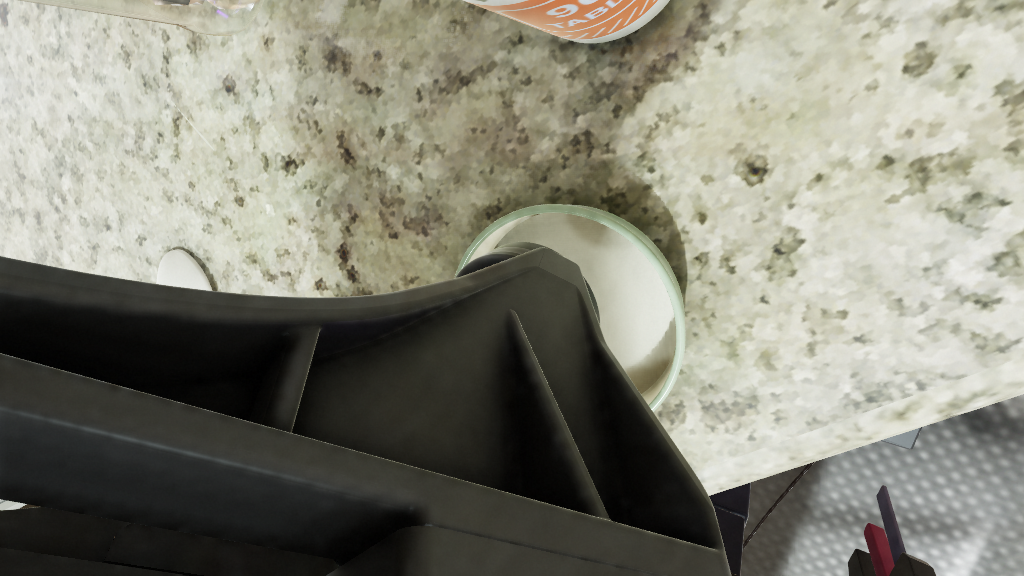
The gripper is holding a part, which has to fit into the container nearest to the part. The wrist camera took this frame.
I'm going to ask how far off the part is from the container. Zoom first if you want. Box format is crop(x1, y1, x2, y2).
crop(270, 0, 750, 480)
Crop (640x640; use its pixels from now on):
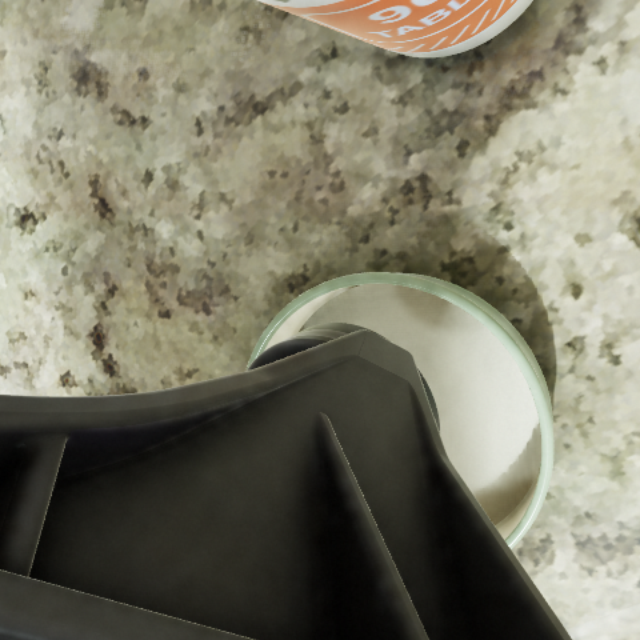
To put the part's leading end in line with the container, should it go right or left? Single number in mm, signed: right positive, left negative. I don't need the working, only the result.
2.6
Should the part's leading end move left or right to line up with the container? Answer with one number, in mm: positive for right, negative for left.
2.6
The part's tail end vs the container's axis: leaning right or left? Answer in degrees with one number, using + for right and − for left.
-6.7
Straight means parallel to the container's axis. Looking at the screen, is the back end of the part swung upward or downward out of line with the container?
downward
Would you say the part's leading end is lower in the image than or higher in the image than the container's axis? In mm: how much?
higher, 9.1 mm
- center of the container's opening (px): (382, 438)
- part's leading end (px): (350, 415)
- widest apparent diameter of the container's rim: 313 px
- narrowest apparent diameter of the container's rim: 274 px
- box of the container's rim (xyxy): [246, 284, 540, 579]
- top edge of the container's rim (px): (386, 283)
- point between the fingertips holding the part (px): (314, 406)
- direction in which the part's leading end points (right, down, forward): [0.51, -0.34, 0.79]
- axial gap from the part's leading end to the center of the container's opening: 12.5 mm
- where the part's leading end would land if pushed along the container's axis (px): (371, 398)
